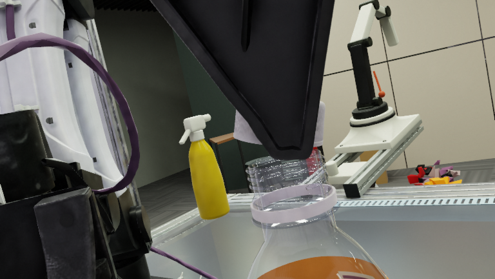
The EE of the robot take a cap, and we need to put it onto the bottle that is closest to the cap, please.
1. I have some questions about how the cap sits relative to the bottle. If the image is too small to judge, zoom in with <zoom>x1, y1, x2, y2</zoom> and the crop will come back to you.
<zoom>210, 100, 350, 240</zoom>
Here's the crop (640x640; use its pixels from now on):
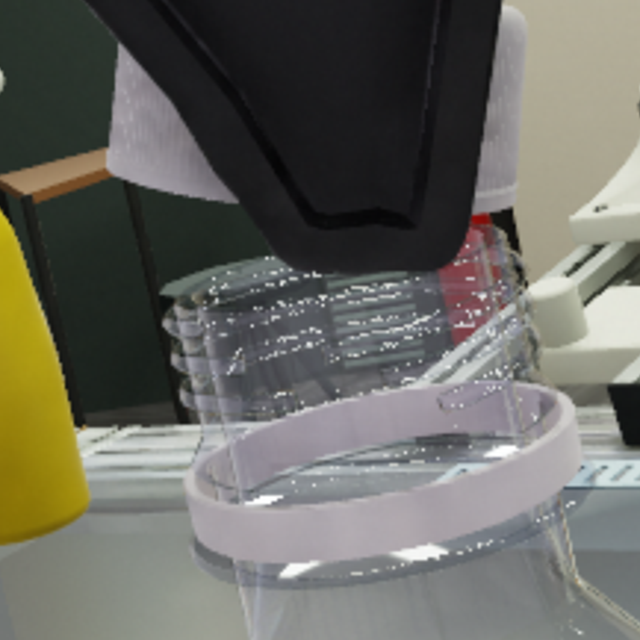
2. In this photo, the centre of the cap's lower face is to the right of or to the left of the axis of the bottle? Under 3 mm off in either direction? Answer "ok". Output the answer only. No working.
ok
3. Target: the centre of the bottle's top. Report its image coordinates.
[331, 266]
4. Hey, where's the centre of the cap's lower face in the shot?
[309, 181]
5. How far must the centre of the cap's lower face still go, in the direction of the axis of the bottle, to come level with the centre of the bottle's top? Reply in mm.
6.6 mm
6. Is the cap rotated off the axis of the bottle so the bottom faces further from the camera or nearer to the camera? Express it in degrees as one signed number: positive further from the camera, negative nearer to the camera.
1
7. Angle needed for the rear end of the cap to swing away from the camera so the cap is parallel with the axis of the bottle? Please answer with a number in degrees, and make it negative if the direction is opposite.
1
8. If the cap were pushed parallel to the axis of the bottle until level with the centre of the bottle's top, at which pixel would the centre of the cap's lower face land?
[328, 267]
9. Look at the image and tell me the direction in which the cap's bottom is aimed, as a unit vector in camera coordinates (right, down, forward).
[-0.07, 0.99, 0.14]
